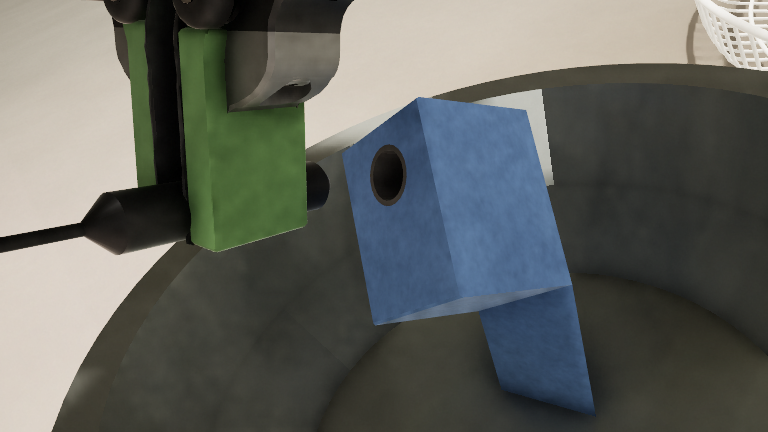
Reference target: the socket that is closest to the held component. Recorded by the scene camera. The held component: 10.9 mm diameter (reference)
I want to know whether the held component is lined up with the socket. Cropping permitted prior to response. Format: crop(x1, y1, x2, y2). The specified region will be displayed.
crop(290, 110, 430, 250)
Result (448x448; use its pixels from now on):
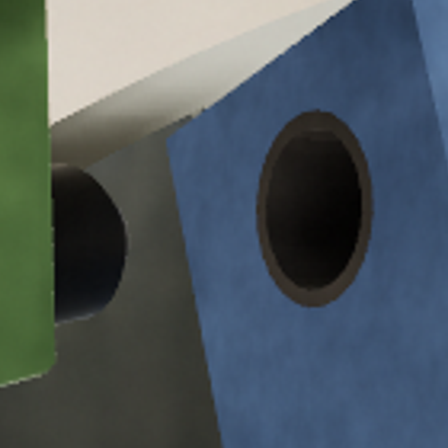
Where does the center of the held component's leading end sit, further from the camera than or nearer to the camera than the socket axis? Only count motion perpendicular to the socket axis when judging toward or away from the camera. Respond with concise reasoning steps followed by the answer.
Leading end at [99, 236], socket at [312, 209]
Gap along the axis ≈ 16.3 mm
Pushed straight in, it lands at [284, 239]
Its miss has a component of 26.9 px further from the camera
Scale that way ≈ 7.81 px/mm
Offset = 26.9 / 7.81 = 3.4 mm
Answer: further
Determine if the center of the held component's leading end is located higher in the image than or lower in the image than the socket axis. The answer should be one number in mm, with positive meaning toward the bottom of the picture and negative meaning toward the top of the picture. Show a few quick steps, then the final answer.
Leading end at [99, 236], socket at [312, 209]
Gap along the axis ≈ 16.3 mm
Pushed straight in, it lands at [284, 239]
Its miss has a component of 30.9 px toward the bottom of the picture
Scale that way ≈ 13.32 px/mm
Offset = 30.9 / 13.32 = 2.3 mm
Answer: +2.3
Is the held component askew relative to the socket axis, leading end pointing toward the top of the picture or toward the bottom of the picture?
up
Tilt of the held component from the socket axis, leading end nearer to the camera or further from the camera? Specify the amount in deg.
further, 14°
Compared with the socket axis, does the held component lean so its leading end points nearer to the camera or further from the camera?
further
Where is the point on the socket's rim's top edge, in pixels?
[314, 127]
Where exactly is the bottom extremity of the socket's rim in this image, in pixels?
[310, 290]
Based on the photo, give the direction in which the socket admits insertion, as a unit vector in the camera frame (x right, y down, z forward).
[0.81, -0.01, 0.59]
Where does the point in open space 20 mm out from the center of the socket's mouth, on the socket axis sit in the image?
[78, 202]
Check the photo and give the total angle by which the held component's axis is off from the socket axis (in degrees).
16°
